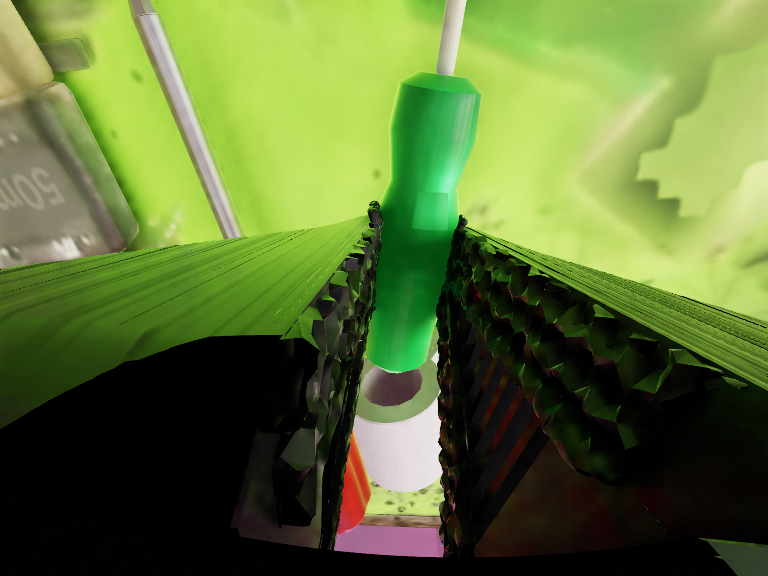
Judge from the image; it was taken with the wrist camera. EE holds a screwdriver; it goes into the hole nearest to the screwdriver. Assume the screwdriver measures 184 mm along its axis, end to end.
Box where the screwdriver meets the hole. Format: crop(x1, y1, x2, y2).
crop(190, 10, 650, 470)
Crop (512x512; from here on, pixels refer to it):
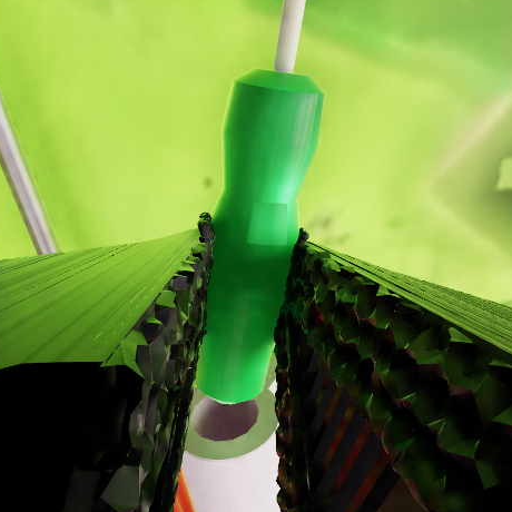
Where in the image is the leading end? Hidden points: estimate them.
[226, 388]
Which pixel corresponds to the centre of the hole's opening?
[224, 413]
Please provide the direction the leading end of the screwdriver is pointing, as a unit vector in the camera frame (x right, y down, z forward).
[-0.11, 0.83, 0.54]
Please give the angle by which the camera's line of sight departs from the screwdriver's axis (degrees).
47°
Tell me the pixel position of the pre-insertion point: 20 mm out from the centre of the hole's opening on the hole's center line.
[213, 359]
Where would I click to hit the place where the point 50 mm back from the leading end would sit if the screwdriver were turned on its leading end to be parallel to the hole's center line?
[187, 194]
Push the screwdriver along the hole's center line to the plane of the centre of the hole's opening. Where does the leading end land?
[234, 430]
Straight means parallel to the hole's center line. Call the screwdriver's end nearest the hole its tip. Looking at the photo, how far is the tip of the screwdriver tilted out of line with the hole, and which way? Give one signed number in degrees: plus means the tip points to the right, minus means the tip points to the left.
-15°
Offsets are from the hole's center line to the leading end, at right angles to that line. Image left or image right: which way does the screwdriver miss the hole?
Image right
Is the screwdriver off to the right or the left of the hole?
It's off to the right.
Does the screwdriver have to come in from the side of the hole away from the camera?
No
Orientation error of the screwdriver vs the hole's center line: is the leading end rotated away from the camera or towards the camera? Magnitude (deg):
Away, 4°
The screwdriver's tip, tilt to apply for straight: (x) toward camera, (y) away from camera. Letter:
x
